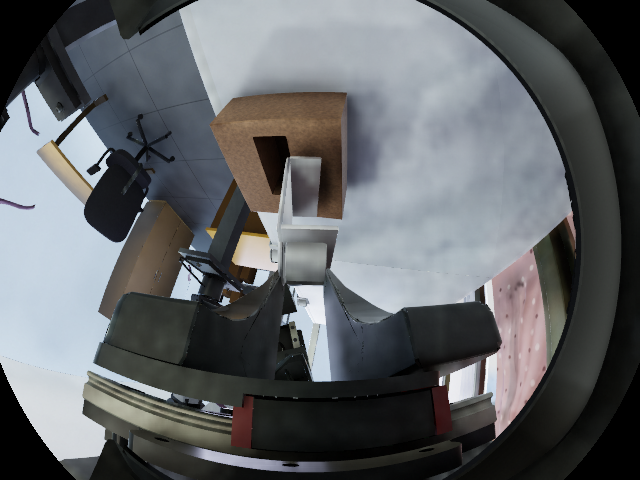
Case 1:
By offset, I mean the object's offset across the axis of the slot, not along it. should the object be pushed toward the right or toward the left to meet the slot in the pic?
toward the left
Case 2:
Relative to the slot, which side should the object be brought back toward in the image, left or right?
Left
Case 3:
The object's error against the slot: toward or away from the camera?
Away
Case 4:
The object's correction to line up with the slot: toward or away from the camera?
Toward
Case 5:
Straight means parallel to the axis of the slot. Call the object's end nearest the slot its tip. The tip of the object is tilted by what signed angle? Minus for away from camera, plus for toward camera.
-8°
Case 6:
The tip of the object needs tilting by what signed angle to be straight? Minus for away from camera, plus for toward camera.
+8°
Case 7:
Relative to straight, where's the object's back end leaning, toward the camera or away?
It's leaning toward the camera.
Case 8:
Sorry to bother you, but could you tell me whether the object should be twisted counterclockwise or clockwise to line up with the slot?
Counterclockwise
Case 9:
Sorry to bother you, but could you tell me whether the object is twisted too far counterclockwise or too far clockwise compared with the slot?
Clockwise
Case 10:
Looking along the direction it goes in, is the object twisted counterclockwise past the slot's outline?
No.
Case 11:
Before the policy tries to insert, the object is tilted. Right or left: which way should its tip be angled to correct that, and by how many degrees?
Right, 8 degrees
